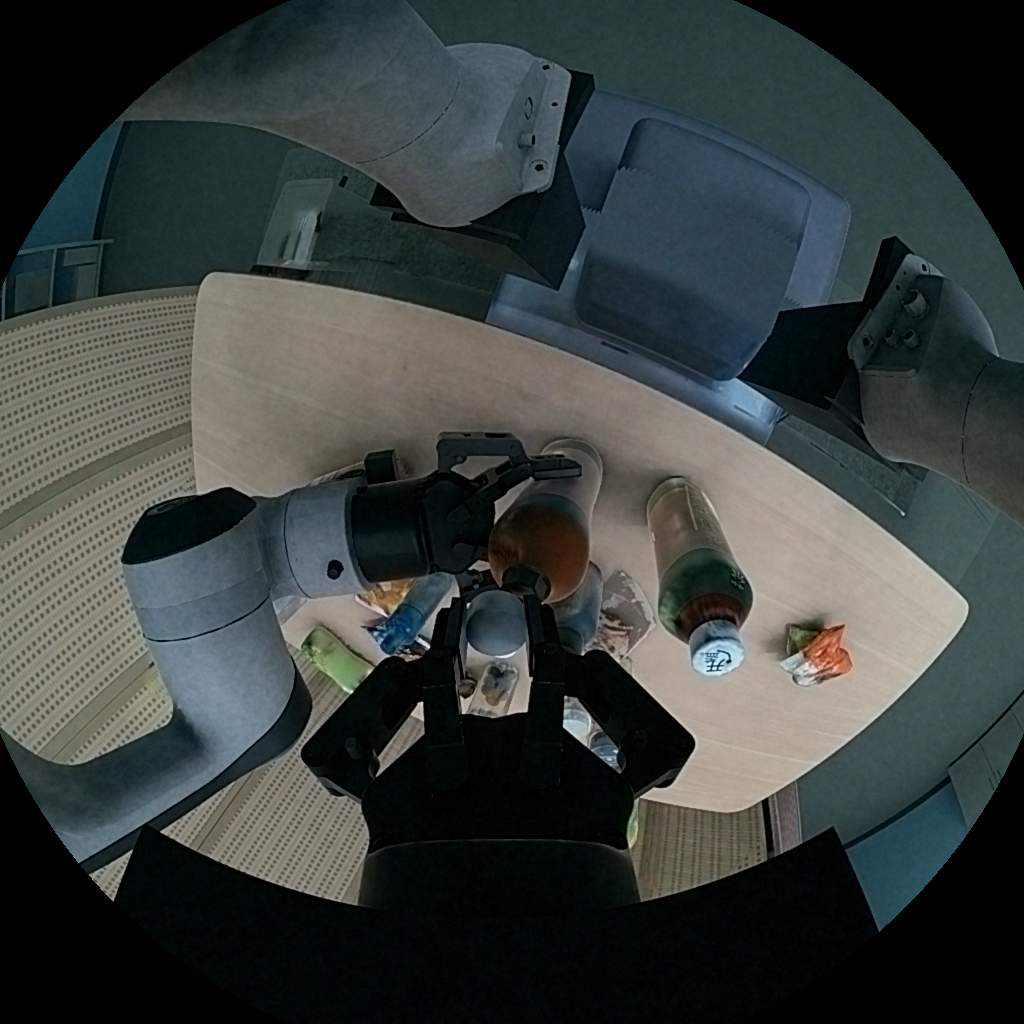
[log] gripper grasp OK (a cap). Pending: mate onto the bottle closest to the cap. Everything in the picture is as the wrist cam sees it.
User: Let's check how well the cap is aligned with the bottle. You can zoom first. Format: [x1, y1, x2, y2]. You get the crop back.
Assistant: [460, 550, 580, 670]
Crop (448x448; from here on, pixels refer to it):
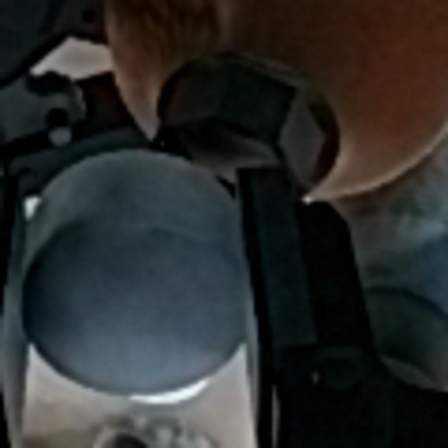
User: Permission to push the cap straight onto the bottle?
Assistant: No. Swing the cap's back end 15 deg left and 8 deg away from the camera, pivoting on its leading end. Shift the cap 8 mm right and 4 mm towards the camera. Then push it straight on.
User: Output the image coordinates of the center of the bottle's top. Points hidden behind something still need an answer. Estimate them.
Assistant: x=220, y=186
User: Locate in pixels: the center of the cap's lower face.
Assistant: x=136, y=236
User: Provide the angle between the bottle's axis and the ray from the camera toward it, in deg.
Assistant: 40
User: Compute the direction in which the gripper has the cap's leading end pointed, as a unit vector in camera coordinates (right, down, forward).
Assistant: [-0.04, -0.39, 0.92]
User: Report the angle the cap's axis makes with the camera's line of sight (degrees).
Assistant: 38
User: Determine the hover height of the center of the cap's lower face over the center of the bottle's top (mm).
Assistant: 12
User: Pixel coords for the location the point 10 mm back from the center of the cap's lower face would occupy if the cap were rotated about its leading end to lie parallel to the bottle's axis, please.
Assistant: x=114, y=283
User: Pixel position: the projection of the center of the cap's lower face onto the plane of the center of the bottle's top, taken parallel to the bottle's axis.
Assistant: x=159, y=184
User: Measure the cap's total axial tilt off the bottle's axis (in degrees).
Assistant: 17
